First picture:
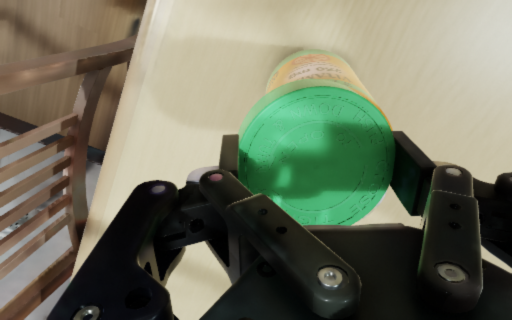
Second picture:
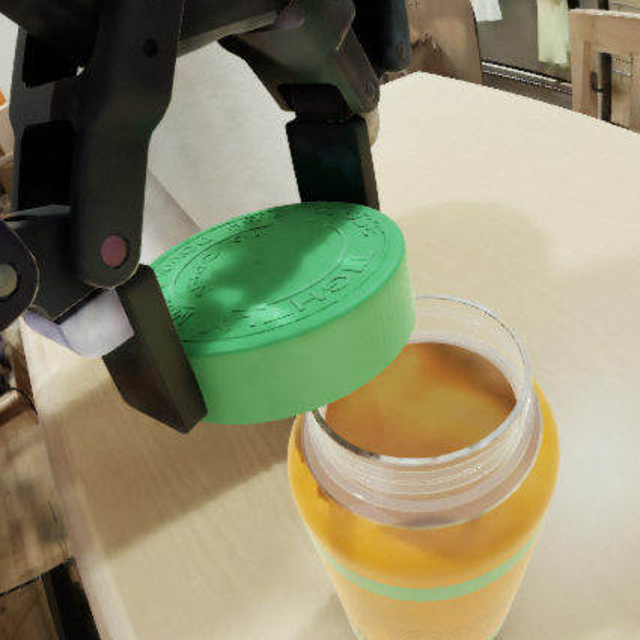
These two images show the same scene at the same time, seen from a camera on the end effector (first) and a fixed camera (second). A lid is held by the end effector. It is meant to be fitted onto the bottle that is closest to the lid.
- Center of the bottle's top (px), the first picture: (333, 184)
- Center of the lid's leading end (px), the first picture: (308, 153)
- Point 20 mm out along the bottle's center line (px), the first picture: (338, 204)
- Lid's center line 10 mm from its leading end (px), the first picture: (312, 160)
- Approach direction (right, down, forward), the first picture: [0.06, -0.44, 0.89]
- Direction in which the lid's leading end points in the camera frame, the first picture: [-0.05, -0.37, 0.93]
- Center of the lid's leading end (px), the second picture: (275, 324)
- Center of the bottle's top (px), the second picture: (417, 367)
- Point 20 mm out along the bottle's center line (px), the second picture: (411, 310)
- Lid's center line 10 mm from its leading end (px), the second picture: (264, 290)
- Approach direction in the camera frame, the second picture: [0.30, 0.69, 0.66]
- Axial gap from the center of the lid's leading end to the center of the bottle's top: 21.0 mm
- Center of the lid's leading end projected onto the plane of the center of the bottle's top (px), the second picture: (294, 380)
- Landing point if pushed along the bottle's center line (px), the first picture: (305, 136)
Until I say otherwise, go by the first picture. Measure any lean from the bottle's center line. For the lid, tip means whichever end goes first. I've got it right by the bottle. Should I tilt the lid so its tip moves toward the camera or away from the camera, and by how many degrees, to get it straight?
Tip toward the camera, 3°
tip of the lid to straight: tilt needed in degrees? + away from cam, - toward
-3°
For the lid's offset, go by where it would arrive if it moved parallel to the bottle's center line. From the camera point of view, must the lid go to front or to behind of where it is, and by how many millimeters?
To behind, 32.7 mm
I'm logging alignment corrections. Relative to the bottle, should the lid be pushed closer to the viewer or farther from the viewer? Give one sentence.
It should be pushed farther from the viewer.
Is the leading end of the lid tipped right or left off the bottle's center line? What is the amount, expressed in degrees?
8 degrees left
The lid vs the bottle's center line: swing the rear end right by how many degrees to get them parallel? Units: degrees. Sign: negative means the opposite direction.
-8
